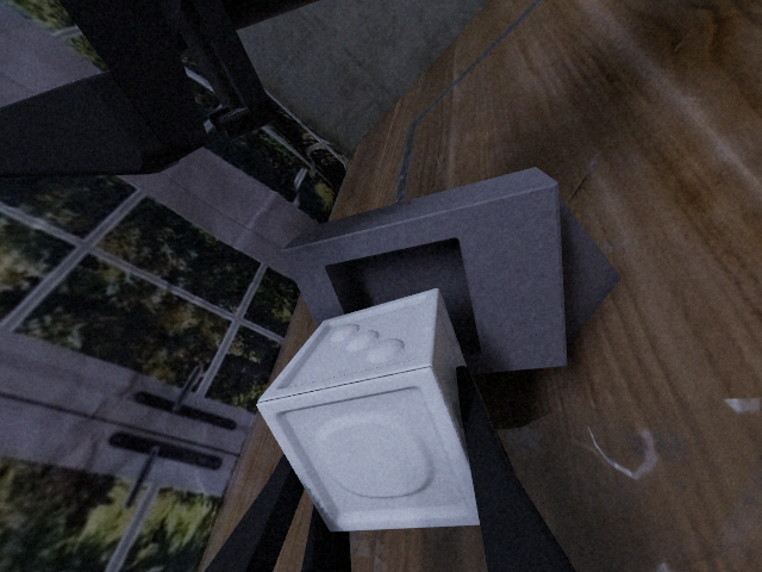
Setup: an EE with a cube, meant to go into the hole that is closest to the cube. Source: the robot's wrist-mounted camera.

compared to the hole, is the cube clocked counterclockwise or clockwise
counterclockwise
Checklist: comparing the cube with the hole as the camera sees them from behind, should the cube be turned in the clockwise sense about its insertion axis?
Yes
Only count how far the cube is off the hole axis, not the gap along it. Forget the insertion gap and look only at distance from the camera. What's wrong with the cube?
Too far from the camera.
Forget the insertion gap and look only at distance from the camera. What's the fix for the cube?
Move it toward the camera.
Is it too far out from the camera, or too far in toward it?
Too far out from the camera, 21.4 mm.
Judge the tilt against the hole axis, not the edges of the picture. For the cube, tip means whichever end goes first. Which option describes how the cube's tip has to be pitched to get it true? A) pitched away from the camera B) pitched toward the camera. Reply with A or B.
B
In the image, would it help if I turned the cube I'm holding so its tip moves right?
No
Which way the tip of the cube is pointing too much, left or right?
It points too much to the right.
